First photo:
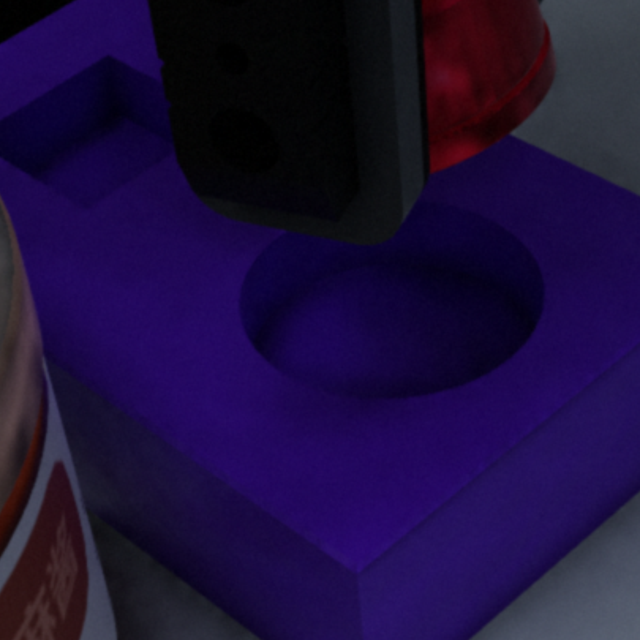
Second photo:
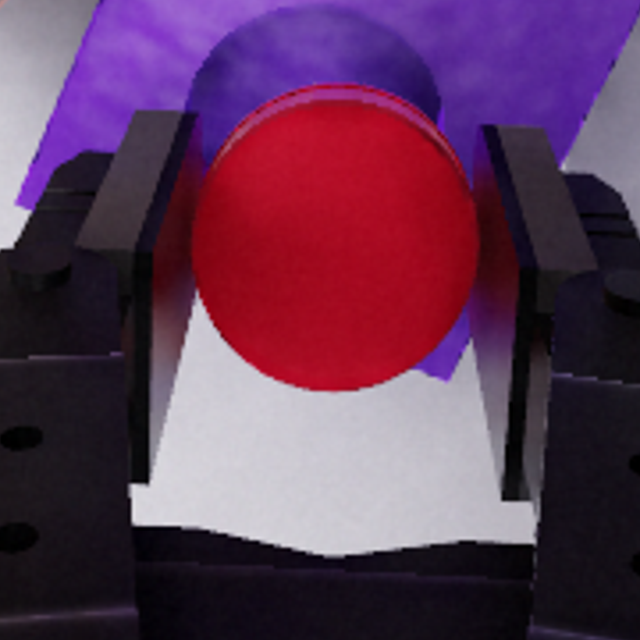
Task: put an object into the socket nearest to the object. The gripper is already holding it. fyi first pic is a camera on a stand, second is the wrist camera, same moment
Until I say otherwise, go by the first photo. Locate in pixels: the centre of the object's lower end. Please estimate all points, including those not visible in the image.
(404, 101)
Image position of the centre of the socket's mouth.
(389, 293)
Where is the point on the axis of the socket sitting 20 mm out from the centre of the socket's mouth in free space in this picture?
(378, 138)
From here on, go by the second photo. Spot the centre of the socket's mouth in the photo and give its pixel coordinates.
(312, 132)
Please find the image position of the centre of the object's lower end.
(335, 221)
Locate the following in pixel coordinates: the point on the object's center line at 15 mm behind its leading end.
(333, 249)
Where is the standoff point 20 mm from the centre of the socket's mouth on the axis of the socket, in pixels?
(307, 197)
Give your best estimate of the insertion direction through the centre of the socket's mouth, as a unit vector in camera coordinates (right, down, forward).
[0.03, -0.25, 0.97]
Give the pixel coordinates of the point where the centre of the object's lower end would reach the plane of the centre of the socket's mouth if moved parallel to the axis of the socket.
(338, 145)
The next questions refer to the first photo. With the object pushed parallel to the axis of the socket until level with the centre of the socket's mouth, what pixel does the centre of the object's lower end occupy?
(414, 278)
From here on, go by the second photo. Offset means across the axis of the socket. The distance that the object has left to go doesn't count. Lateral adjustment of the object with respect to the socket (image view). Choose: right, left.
Left
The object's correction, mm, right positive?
-3 mm
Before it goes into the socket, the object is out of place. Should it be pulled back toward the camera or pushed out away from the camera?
Pulled back
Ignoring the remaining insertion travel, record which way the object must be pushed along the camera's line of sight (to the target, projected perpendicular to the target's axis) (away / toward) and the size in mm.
Toward, 2 mm
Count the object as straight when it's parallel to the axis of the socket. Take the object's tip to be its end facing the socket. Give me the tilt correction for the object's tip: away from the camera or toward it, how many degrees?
Toward the camera, 14°
